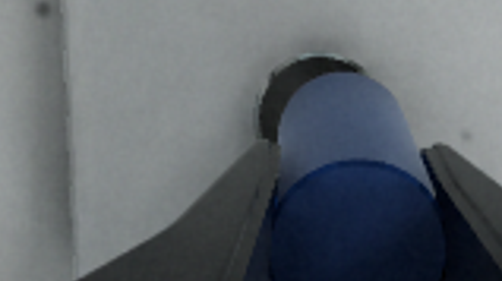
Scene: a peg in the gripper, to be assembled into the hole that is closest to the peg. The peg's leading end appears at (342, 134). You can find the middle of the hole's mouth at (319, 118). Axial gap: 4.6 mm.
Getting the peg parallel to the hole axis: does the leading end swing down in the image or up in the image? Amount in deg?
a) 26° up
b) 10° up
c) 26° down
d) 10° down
d
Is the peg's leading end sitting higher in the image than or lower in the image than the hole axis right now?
lower
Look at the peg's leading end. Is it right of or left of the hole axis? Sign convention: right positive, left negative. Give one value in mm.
2.9
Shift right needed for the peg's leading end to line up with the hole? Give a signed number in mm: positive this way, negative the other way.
-2.9
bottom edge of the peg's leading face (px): (342, 196)
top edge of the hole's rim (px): (319, 52)
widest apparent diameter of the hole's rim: 132 px
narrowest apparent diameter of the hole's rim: 129 px
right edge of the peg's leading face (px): (406, 133)
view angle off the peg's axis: 12°
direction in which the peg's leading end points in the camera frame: [-0.04, -0.15, 0.99]
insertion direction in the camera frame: [-0.04, 0.02, 1.00]
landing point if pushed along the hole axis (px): (342, 133)
